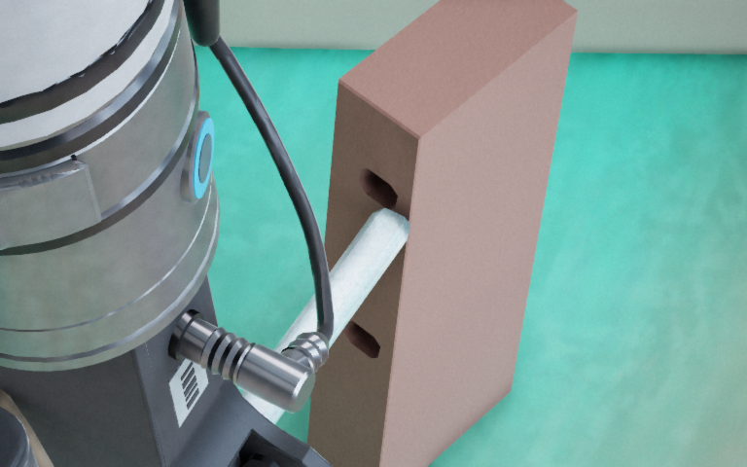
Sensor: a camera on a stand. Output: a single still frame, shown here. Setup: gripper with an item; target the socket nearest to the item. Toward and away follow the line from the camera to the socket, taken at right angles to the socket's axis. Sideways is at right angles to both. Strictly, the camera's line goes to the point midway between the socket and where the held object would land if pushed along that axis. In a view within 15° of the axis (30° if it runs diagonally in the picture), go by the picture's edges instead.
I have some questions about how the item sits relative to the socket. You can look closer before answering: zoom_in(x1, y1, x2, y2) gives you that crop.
zoom_in(250, 120, 490, 360)
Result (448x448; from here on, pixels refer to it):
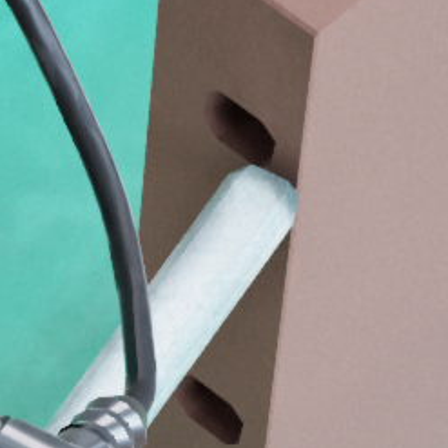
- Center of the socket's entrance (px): [239, 130]
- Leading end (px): [269, 189]
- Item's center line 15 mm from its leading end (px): [210, 270]
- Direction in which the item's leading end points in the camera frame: [0.49, -0.68, 0.55]
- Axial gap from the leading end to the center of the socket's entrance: 1.5 mm
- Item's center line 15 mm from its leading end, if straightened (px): [189, 255]
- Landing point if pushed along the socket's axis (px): [277, 183]
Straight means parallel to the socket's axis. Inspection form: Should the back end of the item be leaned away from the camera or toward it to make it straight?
The back end should be leaned 3.8° away from the camera.
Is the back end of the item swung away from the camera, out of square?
No
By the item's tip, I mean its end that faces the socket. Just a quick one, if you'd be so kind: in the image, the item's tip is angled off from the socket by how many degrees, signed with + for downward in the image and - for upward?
-12.0°
